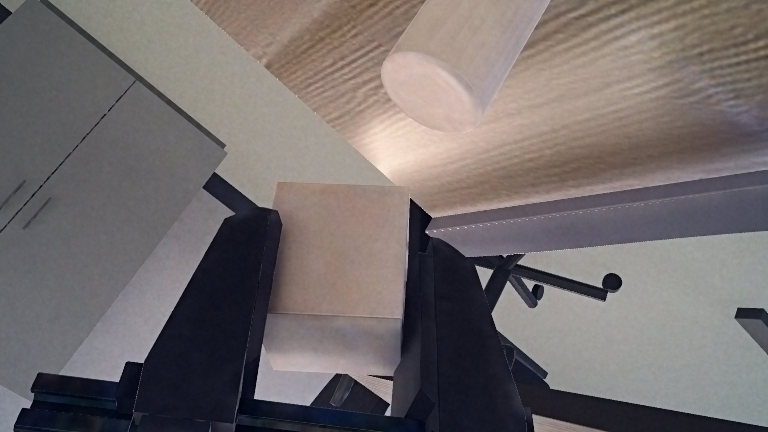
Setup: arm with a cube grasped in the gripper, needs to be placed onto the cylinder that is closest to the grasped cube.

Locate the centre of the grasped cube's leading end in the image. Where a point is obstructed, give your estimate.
(346, 222)

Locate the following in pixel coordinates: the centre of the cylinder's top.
(429, 96)

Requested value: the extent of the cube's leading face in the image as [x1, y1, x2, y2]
[275, 180, 410, 258]

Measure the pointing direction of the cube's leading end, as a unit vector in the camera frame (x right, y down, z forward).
[0.07, -0.81, 0.58]

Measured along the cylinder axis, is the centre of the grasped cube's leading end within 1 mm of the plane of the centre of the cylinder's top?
No

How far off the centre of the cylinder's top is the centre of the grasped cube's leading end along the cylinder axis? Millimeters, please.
42.6 mm

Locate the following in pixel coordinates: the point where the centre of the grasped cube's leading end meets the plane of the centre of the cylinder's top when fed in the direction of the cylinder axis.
(430, 91)

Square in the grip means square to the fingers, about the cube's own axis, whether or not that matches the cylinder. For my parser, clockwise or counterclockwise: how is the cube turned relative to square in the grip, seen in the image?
counterclockwise

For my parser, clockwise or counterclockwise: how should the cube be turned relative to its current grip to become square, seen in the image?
clockwise

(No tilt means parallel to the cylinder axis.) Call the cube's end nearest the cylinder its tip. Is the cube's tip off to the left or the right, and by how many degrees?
The left, 21°

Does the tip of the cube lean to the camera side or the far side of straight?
It leans to the far side, by 17°.

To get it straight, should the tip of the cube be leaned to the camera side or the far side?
Lean it 17° to the camera side.

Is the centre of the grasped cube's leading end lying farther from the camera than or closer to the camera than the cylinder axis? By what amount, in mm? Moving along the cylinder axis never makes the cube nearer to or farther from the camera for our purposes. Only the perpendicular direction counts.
2.1 mm closer

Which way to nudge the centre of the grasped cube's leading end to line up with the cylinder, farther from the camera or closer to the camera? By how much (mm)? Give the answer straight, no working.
2.1 mm farther

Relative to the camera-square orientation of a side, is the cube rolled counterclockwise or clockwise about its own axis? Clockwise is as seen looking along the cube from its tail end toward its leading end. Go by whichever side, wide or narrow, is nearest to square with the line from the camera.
Counterclockwise
